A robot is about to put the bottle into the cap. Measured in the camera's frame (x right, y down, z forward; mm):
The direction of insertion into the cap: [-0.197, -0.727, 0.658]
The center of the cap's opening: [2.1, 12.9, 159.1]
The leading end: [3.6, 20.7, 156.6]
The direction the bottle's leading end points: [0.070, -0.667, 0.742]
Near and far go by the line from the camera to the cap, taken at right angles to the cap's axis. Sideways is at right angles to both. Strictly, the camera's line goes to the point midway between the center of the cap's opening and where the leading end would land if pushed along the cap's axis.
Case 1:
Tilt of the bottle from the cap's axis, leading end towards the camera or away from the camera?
away
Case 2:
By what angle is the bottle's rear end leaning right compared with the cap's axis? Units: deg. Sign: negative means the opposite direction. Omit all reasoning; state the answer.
-14.1
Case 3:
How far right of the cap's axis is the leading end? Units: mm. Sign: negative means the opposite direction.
-1
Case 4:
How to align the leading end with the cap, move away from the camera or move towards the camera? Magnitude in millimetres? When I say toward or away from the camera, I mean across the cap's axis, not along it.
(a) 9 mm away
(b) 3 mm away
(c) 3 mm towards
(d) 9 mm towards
c
